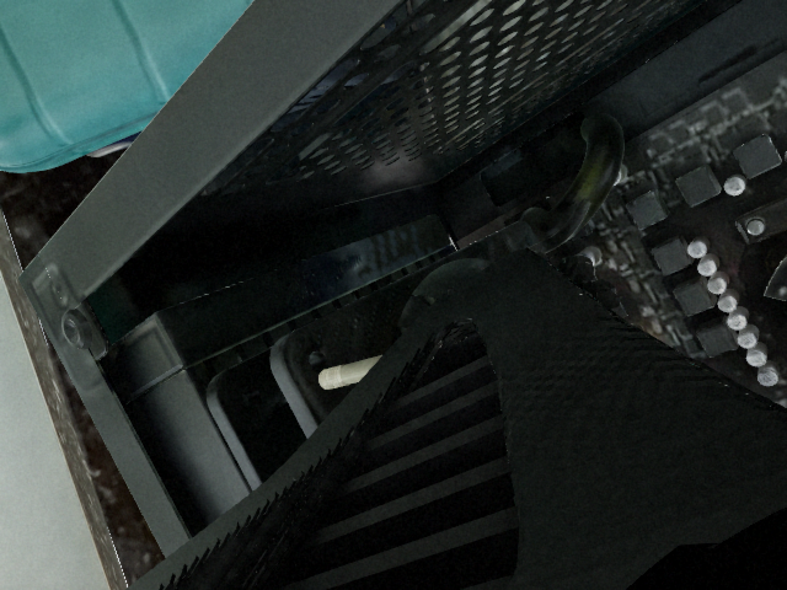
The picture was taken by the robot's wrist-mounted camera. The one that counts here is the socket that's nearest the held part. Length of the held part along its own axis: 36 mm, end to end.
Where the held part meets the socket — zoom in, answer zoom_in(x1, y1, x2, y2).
zoom_in(270, 330, 400, 460)
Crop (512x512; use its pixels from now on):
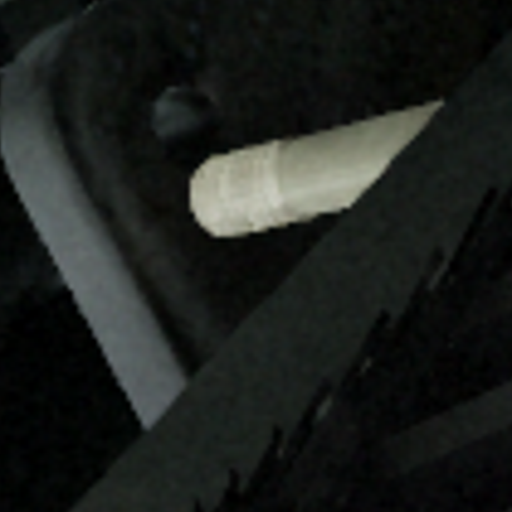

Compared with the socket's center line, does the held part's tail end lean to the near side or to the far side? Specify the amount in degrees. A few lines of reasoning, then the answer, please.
If it were straight, the held part would be seen about 45° from end-on
It's seen about 33° from end-on
Its tail end leans 45 - 33 = 12° to the near side, so its leading end points to the far side
Final answer: near side, 12°

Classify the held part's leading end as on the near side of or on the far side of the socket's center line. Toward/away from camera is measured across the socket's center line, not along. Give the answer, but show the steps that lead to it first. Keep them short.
Leading end at [219, 197], socket at [190, 131]
Gap along the axis ≈ 2.8 mm
Pushed straight in, it lands at [177, 217]
Its miss has a component of 49.9 px to the near side
Scale that way ≈ 16.36 px/mm
Offset = 49.9 / 16.36 = 3.1 mm
Final answer: near side

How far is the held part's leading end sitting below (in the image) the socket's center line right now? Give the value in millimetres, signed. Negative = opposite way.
3.1

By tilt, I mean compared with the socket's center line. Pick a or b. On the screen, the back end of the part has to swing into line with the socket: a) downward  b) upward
b

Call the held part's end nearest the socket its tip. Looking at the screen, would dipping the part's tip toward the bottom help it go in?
Yes

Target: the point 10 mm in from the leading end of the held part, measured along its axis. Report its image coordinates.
[352, 165]

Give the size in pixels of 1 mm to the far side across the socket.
16.0

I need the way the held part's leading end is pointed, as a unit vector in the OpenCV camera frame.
[-0.61, 0.23, 0.75]
